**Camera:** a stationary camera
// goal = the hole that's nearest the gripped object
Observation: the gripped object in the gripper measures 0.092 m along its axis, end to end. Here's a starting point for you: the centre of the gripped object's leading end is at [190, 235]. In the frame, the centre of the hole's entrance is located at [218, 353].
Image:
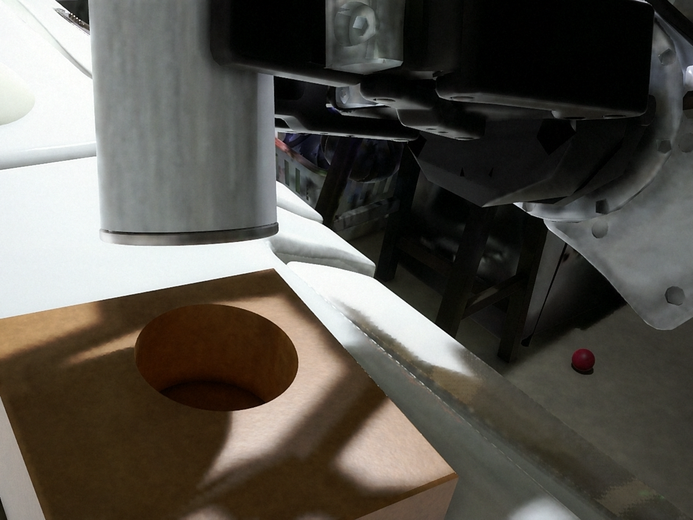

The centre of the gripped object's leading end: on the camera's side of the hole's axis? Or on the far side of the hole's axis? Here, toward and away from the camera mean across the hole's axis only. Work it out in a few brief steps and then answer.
Lower end at [190, 235], hole at [218, 353]
Gap along the axis ≈ 34.7 mm
Pushed straight in, it lands at [181, 351]
Its miss has a component of 1.6 px towards the camera
Scale that way ≈ 2.49 px/mm
Offset = 1.6 / 2.49 = 0.6 mm
Final answer: Camera's side
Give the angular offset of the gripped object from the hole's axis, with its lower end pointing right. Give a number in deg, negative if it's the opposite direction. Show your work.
Lower end at [190, 235]
50 mm back along its center line: [179, 13]
If it were straight, that would be at [209, 21]
The difference has a component of 35.0 px left
At about 4.85 px/mm, that's 35.0 / 4.85 = 7.2 mm
Its top leans asin(7.2 / 50) = 8° that way, so its lower end points right
Final answer: 8
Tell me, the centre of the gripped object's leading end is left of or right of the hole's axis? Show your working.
Lower end at [190, 235], hole at [218, 353]
Gap along the axis ≈ 34.7 mm
Pushed straight in, it lands at [181, 351]
Its miss has a component of 36.8 px left
Scale that way ≈ 3.95 px/mm
Offset = 36.8 / 3.95 = 9.3 mm
Final answer: Left
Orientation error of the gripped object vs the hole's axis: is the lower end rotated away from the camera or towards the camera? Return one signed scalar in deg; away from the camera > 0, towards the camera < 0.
-25
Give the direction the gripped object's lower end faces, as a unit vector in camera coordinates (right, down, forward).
[0.02, 0.99, 0.14]
